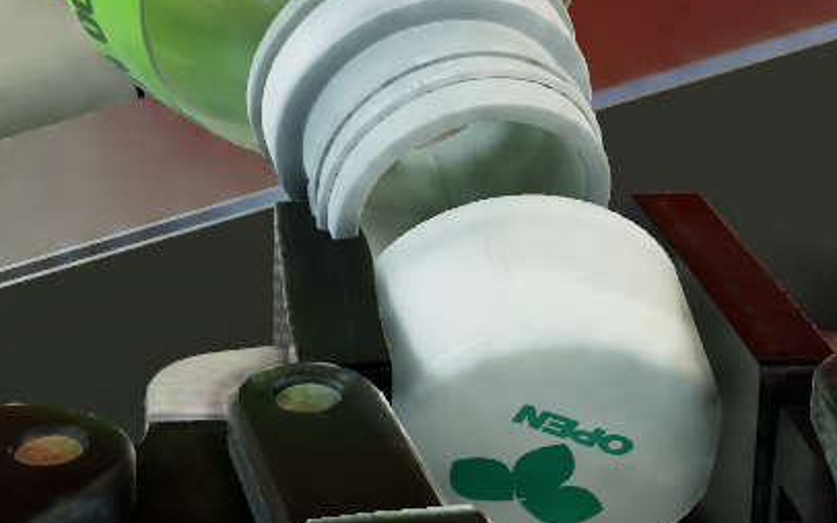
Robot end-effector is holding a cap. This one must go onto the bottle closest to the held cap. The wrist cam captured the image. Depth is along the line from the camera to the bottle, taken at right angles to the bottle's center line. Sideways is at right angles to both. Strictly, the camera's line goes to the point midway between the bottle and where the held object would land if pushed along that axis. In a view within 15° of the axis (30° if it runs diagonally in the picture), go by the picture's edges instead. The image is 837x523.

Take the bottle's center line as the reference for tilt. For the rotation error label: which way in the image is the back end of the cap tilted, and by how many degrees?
Left, 7.2°

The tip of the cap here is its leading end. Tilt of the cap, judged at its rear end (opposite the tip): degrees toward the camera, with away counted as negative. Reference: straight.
4.4°

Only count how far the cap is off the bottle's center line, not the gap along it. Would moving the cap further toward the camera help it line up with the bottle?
Yes
